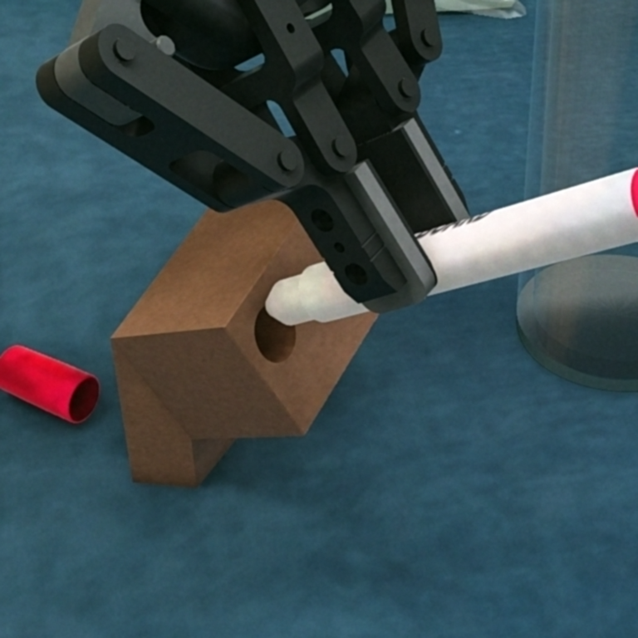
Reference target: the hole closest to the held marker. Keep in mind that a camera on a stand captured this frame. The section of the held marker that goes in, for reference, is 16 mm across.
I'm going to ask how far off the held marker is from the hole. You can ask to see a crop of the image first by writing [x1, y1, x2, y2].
[210, 200, 400, 390]
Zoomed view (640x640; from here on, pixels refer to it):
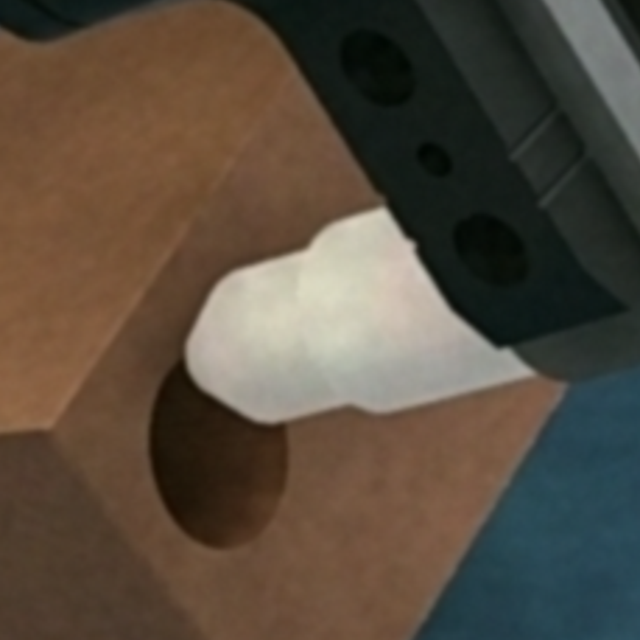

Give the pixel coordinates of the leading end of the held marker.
(213, 359)

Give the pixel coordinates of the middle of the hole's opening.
(219, 448)

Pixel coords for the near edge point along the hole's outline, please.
(148, 456)

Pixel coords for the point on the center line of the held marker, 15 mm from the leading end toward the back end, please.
(335, 324)

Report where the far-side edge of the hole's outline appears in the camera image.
(288, 440)

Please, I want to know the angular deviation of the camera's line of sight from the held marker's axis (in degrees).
44

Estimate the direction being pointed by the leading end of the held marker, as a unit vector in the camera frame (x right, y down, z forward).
[-0.69, 0.18, 0.70]

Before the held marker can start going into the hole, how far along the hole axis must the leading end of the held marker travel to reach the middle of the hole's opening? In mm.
1.2 mm

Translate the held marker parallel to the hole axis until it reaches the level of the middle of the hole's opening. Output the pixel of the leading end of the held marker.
(202, 360)

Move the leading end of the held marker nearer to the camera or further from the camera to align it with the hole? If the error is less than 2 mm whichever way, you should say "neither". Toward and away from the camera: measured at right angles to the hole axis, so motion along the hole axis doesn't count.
neither

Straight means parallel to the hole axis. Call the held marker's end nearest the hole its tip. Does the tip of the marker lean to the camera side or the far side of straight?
It leans to the far side, by 3°.

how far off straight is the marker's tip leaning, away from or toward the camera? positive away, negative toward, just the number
+3°

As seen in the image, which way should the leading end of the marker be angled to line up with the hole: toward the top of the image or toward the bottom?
top

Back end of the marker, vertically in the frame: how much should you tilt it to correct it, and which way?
7°, down
